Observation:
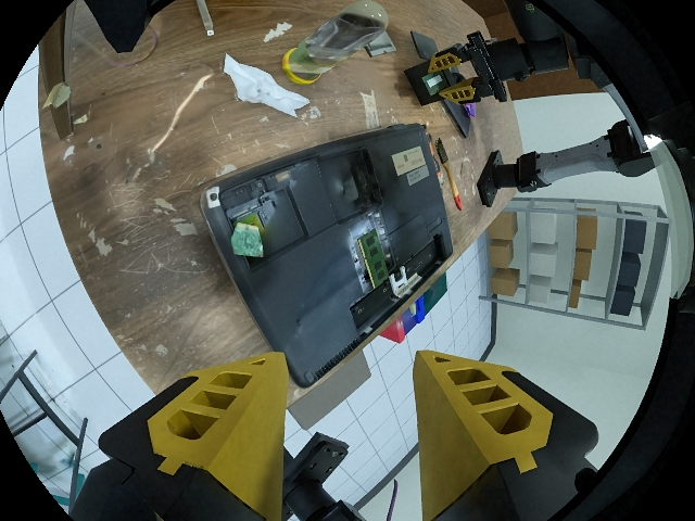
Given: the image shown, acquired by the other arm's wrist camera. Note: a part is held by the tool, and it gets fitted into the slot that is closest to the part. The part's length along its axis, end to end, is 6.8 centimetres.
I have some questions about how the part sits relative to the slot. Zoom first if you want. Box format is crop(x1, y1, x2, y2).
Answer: crop(390, 10, 500, 120)
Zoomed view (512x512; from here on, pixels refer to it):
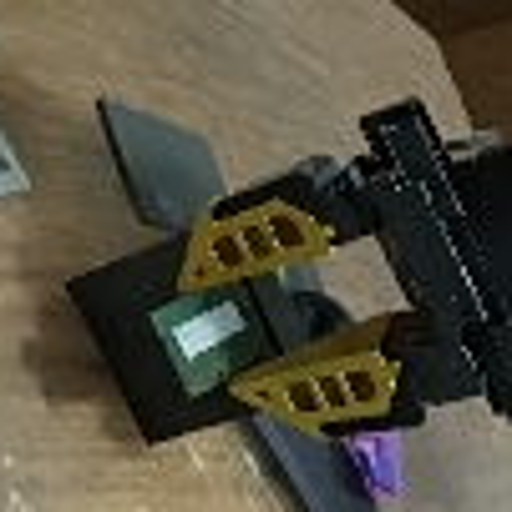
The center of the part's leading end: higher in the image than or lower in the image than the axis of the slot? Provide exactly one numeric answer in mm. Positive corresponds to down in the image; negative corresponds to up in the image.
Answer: -0.9
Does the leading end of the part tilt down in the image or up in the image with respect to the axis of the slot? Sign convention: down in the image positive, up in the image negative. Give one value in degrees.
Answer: -2
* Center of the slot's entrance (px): (248, 314)
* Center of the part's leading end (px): (250, 314)
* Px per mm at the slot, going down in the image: 2.5
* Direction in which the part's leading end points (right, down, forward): [0.62, -0.69, 0.37]
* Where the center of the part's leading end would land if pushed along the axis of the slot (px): (252, 313)
